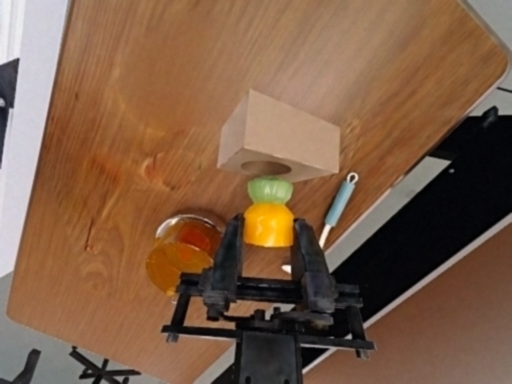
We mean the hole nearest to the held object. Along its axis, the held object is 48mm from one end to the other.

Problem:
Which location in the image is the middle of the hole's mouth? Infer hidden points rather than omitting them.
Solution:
[265, 168]

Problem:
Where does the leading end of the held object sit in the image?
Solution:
[271, 177]

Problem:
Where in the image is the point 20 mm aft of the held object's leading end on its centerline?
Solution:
[269, 204]

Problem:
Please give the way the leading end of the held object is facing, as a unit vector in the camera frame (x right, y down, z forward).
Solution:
[0.08, -0.99, 0.11]

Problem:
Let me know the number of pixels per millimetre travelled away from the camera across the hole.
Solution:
0.4

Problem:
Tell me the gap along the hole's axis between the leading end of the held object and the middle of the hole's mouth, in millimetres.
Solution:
6.2

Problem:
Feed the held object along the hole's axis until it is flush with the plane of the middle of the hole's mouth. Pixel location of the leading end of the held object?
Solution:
[272, 169]

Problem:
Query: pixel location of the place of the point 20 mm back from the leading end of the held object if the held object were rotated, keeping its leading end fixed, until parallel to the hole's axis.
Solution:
[269, 204]

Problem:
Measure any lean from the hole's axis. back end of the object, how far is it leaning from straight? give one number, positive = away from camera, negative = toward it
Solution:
+2°

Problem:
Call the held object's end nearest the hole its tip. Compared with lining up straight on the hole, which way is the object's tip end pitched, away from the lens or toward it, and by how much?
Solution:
Toward the lens, 2°

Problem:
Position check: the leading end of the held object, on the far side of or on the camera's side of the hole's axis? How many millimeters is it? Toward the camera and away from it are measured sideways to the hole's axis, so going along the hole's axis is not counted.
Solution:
Hard to tell from this view: somewhere between 8.0 mm to the camera's side and 3.0 mm to the far side. I'd look again from closer, or from another side.

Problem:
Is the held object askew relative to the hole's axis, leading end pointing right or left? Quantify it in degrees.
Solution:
1° left
